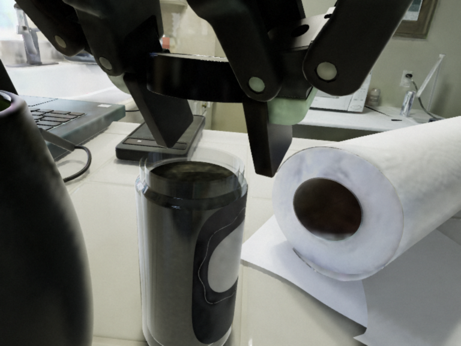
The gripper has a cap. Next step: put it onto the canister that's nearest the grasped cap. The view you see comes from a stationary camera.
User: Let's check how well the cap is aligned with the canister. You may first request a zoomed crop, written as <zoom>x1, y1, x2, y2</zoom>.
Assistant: <zoom>100, 0, 350, 250</zoom>
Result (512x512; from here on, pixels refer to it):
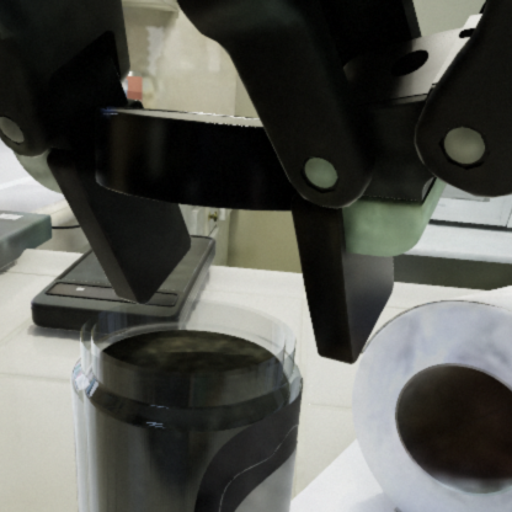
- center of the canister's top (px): (189, 358)
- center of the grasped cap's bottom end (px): (224, 188)
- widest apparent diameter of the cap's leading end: 254 px
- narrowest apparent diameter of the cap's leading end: 35 px
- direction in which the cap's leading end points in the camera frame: [-0.09, 0.92, 0.38]
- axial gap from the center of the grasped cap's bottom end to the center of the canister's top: 31 mm
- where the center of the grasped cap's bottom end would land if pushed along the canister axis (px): (217, 346)

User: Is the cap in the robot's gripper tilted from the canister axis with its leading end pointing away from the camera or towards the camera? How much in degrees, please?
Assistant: 1 degree towards

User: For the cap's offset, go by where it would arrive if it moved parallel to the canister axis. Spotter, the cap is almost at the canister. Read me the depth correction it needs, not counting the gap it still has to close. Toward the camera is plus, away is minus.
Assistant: +7 mm

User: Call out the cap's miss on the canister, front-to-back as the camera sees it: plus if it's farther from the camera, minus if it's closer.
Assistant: +7 mm
